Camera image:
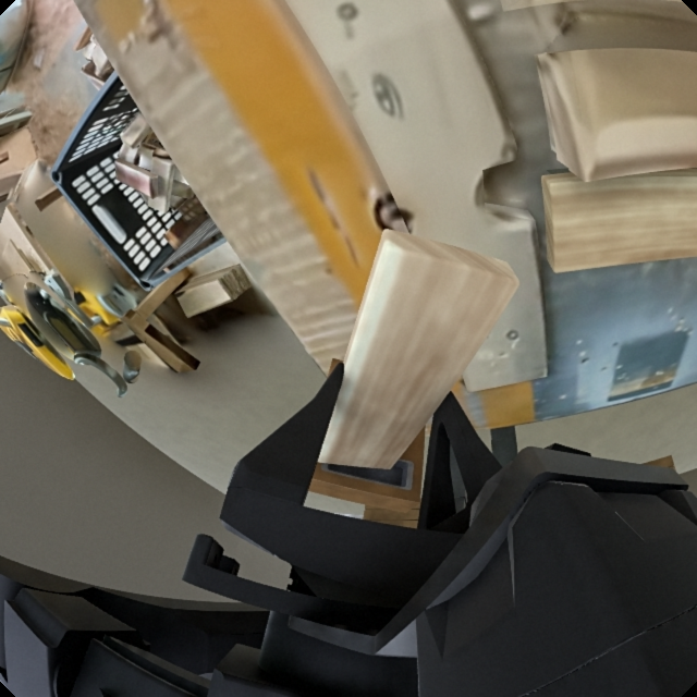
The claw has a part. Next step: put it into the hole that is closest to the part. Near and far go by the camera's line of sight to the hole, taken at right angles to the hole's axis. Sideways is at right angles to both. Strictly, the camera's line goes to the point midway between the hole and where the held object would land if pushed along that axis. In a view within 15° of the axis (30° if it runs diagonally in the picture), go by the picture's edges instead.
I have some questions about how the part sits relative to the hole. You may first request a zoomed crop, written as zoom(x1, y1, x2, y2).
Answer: zoom(270, 250, 570, 550)
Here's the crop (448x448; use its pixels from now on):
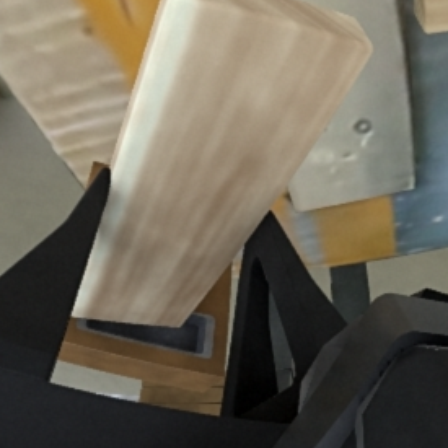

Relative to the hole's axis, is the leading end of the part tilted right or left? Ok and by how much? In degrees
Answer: right, 1.1 degrees

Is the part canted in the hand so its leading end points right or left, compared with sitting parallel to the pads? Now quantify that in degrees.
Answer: left, 0.6 degrees

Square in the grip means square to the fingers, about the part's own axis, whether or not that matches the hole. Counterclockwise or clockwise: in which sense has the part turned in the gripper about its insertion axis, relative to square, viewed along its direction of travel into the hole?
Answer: Counterclockwise

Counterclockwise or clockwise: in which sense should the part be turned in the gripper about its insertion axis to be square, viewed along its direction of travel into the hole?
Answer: Clockwise

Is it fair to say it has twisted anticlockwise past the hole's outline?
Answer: Yes

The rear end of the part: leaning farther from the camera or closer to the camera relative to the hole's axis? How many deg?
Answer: farther, 1.5 degrees

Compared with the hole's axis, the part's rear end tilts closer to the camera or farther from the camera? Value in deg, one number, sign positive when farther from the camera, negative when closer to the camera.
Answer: 1.5

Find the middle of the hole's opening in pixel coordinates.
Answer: (148, 323)

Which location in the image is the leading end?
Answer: (126, 309)

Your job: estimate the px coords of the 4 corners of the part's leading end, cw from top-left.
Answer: (72, 288), (179, 300), (180, 328), (69, 317)

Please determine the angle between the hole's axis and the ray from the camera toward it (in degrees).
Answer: 26.5 degrees

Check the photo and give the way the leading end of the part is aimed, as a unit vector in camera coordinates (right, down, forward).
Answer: [-0.21, 0.68, 0.71]

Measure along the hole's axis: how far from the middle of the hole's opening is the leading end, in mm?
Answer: 1.2 mm

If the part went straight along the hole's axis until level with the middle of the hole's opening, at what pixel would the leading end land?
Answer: (125, 310)

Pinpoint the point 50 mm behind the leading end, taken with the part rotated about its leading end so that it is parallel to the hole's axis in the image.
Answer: (159, 253)
